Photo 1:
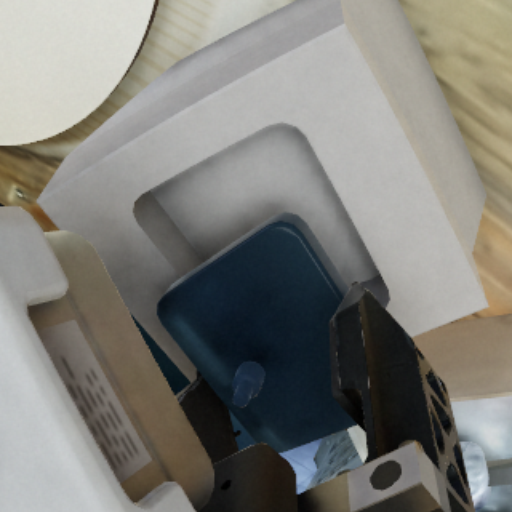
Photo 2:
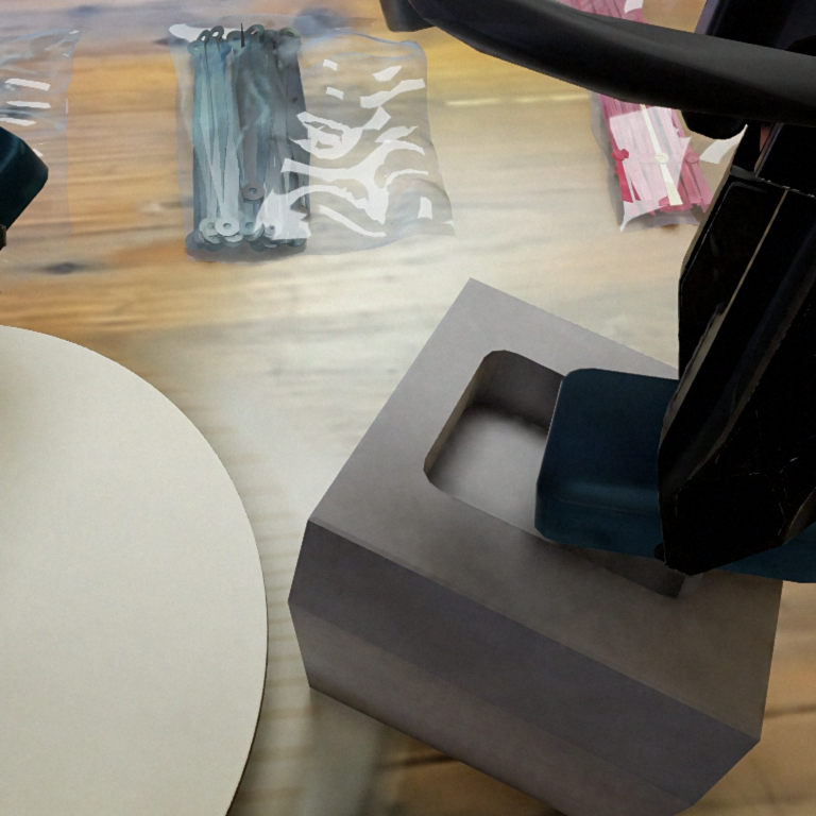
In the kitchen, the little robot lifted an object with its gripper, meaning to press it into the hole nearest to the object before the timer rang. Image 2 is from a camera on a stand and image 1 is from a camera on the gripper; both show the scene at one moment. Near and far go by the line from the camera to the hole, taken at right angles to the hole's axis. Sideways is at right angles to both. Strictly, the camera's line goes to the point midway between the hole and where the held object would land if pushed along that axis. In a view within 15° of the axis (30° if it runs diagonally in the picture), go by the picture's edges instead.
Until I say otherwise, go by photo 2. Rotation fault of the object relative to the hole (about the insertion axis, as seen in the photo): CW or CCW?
CCW
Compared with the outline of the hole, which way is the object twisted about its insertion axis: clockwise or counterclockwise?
It's twisted counterclockwise.
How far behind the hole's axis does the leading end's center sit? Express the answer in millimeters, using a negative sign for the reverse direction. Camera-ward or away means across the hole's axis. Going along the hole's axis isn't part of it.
-2.2
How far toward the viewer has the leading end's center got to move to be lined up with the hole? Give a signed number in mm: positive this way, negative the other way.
-2.2
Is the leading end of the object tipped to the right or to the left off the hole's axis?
right
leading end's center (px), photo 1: (286, 337)
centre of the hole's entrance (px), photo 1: (268, 254)
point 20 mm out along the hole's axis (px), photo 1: (264, 297)
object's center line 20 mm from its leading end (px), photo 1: (275, 370)
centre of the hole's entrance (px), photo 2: (590, 466)
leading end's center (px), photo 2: (692, 486)
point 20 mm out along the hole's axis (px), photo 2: (624, 402)
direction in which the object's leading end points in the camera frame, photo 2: [0.02, 0.80, 0.60]
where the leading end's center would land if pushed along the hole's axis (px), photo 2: (669, 520)
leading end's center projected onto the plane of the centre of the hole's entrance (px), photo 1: (288, 311)
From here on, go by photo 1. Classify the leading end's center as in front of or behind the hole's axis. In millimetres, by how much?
19.1 mm behind
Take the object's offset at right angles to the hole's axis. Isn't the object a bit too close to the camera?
No
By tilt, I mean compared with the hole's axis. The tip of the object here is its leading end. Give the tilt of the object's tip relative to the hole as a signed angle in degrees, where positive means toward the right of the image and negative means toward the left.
+7°
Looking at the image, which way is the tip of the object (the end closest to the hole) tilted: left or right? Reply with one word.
right
